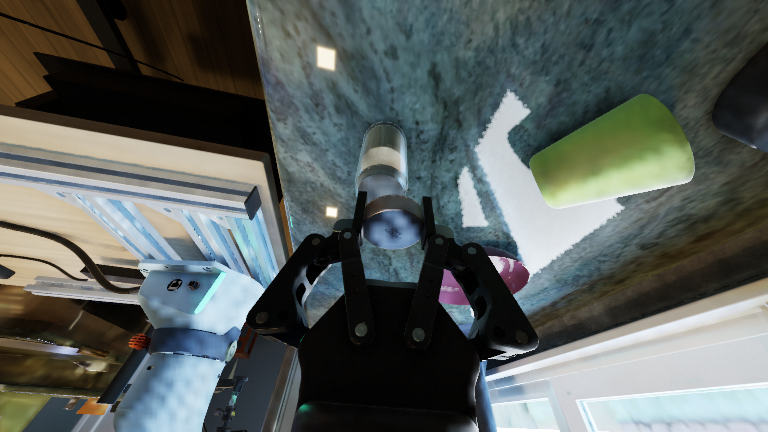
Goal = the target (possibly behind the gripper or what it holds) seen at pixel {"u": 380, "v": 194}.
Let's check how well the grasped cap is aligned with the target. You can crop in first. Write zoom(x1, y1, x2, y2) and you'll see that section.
zoom(320, 140, 440, 260)
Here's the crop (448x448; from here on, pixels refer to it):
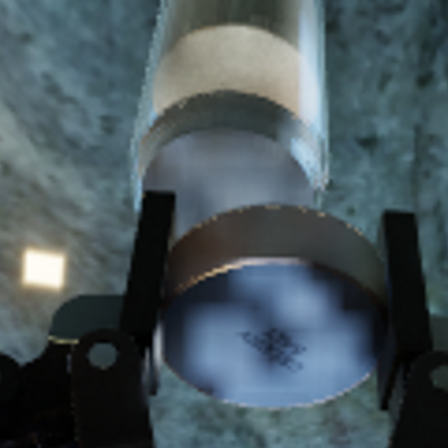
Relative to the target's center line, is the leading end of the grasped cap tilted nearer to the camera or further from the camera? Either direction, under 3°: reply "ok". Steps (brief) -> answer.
If it were straight, the grasped cap would be seen about 47° from end-on
It's seen about 46° from end-on
Its tail end leans 47 - 46 = 1° nearer to the camera, so its leading end points further from the camera
=> ok
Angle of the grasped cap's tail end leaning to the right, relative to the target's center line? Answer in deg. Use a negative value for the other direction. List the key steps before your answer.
Leading end at (272,287)
10 mm back along its center line: (271,324)
If it were straight, that would be at (271,324)
The difference has a component of 0.3 px to the right
At about 5.16 px/mm, that's 0.3 / 5.16 = 0.1 mm
Its tail end leans asin(0.1 / 10) = 1° that way, so its leading end points to the left
=> 1
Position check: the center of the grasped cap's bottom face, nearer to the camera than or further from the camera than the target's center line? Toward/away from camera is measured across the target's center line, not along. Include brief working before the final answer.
Leading end at (272,287), target at (226,201)
Gap along the axis ≈ 18.7 mm
Pushed straight on, it lands at (273,223)
Its miss has a component of 19.4 px further from the camera
Scale that way ≈ 3.46 px/mm
Offset = 19.4 / 3.46 = 5.6 mm
=> Further
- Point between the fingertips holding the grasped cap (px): (275,222)
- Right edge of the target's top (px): (321,207)
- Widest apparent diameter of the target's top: 190 px
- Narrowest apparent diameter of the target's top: 142 px
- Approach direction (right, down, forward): [0.05, -0.73, 0.68]
